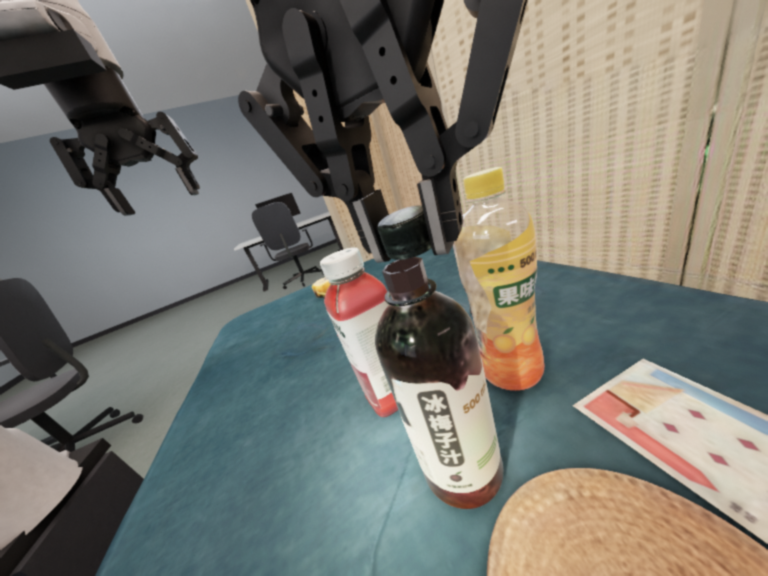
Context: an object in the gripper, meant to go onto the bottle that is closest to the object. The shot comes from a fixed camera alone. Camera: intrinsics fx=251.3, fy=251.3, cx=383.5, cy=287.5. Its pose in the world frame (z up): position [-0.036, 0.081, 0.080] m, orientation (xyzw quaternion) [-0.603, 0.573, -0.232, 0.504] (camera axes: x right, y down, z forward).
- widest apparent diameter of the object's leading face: 53 px
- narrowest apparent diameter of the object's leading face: 20 px
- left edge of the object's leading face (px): (387, 255)

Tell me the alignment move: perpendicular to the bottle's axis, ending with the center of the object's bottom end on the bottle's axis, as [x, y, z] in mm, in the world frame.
[-2.7, 7.8, 0.0]

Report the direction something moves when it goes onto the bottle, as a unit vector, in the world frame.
[0.00, 0.00, -1.00]

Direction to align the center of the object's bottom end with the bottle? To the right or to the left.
left

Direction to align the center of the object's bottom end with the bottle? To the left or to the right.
left

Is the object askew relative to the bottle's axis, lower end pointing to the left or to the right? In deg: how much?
3° right
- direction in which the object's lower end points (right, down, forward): [0.34, 0.81, 0.48]
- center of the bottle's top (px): (402, 264)
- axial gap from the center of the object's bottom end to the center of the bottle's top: 8.3 mm

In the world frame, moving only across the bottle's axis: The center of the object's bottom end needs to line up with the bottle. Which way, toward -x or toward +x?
-x

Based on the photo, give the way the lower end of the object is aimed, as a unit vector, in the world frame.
[0.12, -0.02, -0.99]
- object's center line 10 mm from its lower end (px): (406, 230)

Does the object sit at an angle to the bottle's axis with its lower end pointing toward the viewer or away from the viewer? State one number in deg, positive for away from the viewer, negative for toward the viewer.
6
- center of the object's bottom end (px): (412, 246)
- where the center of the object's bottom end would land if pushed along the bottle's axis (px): (415, 260)
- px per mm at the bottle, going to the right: 1.7
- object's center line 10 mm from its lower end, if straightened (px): (407, 229)
